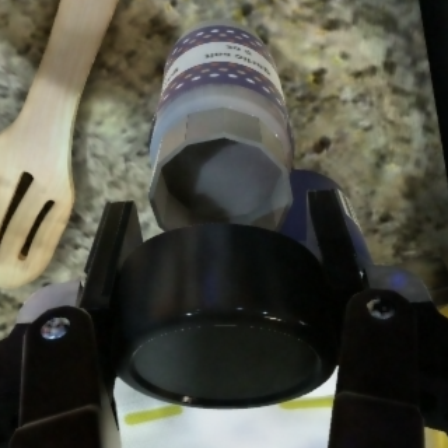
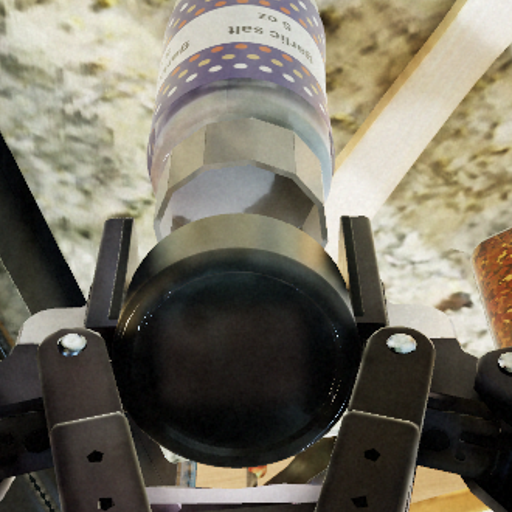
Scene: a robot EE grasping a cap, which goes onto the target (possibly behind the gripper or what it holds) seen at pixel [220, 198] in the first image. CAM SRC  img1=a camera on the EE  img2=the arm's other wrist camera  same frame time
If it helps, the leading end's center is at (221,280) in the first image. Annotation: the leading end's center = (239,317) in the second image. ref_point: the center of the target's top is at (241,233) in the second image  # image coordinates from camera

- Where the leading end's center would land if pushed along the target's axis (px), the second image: (241,225)
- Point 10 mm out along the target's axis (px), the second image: (240,261)
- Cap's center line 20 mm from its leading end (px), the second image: (238,364)
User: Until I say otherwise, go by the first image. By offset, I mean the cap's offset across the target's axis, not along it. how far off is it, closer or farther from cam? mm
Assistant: farther, 2.3 mm
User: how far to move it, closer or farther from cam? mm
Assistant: closer, 2.3 mm
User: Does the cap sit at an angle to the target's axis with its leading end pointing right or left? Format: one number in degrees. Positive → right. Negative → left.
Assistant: -1
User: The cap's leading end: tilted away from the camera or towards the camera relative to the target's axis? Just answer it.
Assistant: Towards
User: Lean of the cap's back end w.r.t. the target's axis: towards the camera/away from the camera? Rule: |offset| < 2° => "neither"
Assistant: Away
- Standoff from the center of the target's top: 30.7 mm
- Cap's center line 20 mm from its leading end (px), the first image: (224,366)
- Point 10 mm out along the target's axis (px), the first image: (220,219)
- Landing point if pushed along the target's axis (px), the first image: (221,205)
